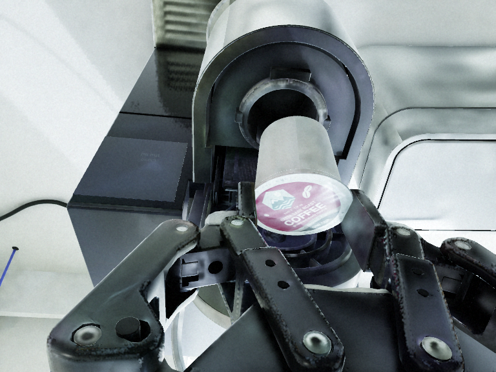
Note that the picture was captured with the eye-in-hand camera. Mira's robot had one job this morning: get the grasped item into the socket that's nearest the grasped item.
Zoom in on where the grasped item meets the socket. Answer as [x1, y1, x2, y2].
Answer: [200, 10, 420, 230]
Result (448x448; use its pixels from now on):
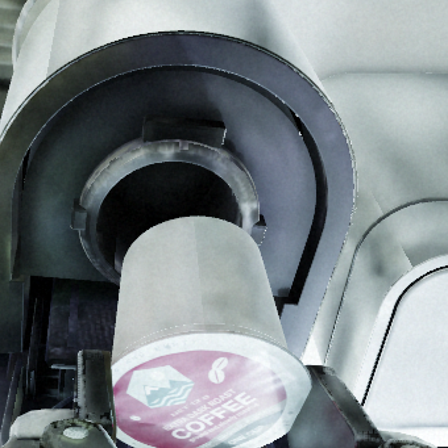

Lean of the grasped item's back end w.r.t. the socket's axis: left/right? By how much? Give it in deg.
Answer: left, 2.4 degrees

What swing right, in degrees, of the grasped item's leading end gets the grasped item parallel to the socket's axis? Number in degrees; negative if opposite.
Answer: -2.4

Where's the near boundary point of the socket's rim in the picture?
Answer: [159, 162]

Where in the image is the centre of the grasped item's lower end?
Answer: [191, 268]

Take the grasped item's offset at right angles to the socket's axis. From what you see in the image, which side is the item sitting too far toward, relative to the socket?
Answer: The right

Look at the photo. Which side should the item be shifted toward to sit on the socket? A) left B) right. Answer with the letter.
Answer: A

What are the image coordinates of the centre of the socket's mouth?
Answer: [168, 229]

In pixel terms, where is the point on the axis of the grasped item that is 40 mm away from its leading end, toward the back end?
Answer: [200, 387]

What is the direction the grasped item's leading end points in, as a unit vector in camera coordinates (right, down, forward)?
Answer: [0.03, -0.78, 0.63]

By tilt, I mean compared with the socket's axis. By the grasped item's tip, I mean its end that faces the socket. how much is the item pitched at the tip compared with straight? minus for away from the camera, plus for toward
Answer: +9.4°

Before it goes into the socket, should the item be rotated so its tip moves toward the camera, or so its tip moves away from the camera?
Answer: It should be rotated so its tip moves away from the camera.

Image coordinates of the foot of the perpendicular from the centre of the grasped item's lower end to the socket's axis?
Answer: [176, 298]

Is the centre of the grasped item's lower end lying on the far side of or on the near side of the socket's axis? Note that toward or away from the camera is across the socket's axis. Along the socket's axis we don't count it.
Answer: near side

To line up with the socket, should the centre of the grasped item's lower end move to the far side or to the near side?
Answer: far side

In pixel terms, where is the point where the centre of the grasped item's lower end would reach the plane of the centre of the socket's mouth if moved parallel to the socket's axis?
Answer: [181, 200]

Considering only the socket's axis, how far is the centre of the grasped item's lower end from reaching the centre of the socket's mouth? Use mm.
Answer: 36.9 mm
